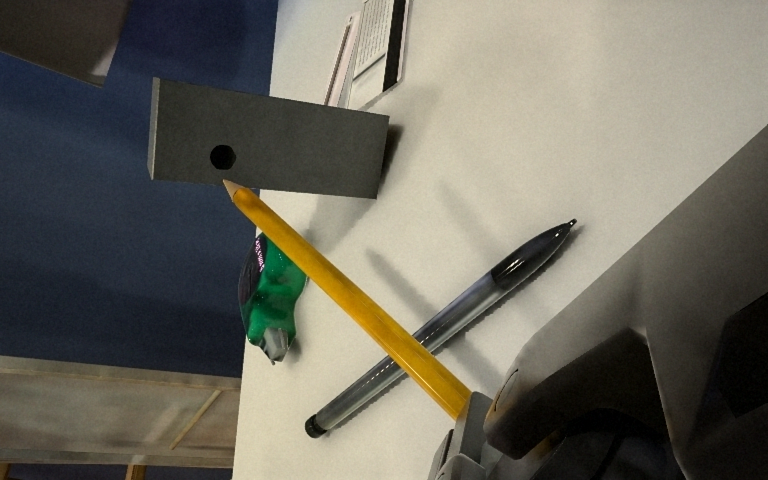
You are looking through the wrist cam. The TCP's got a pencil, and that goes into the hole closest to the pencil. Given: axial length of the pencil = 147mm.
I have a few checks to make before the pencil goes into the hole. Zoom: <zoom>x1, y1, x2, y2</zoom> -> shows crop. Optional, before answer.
<zoom>150, 100, 280, 230</zoom>
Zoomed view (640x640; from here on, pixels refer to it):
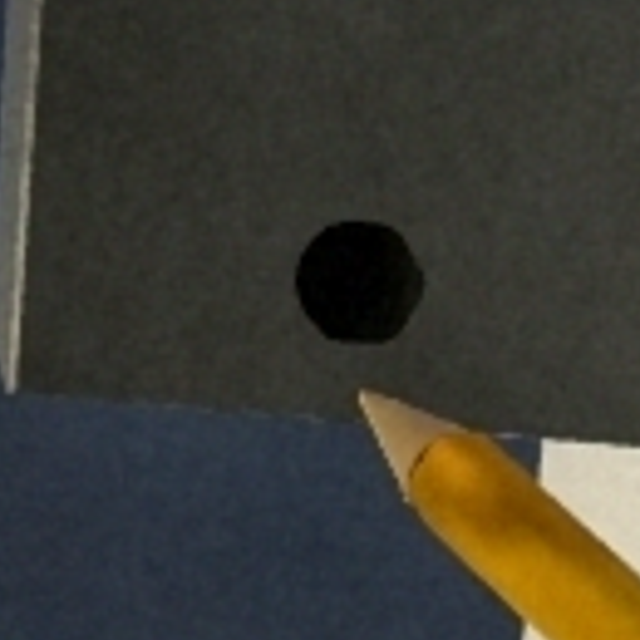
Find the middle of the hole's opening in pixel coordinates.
(360, 283)
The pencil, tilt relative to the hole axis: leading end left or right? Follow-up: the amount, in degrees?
Left, 15.1°
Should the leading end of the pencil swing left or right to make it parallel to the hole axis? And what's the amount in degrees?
Right, 15.1°
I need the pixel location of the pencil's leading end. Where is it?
(364, 394)
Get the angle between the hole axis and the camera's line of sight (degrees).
11.6°
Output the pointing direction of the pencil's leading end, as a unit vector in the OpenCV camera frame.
[-0.62, -0.48, 0.62]
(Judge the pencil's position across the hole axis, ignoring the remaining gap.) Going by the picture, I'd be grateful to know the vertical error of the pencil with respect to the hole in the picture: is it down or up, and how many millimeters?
Down, 4.1 mm
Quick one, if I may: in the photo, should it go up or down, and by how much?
Up, 4.1 mm
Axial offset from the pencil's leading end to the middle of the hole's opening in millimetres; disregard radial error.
Unclear when looking along the axis: probably 7 to 31 mm. A side view would settle it.
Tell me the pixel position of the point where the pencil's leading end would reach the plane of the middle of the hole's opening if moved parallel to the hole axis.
(307, 337)
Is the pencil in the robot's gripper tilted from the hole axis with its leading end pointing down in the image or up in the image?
Up
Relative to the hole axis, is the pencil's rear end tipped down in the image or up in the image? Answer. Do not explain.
Down
